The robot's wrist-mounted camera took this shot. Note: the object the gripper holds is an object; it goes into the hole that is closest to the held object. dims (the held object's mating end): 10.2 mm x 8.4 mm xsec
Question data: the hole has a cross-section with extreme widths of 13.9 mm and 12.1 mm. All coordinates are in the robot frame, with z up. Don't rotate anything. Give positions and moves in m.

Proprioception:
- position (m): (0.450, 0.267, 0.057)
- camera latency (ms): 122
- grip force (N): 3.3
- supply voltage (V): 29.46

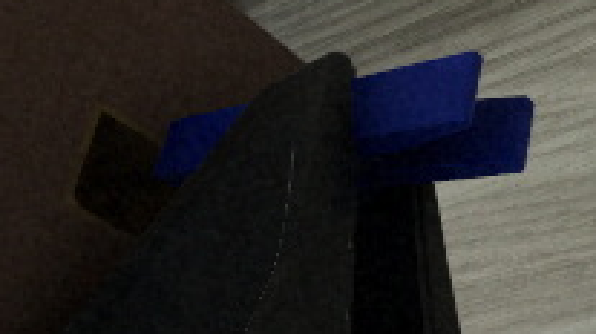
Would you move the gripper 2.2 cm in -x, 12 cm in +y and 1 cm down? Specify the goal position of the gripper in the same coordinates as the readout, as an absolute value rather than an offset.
(0.428, 0.387, 0.047)
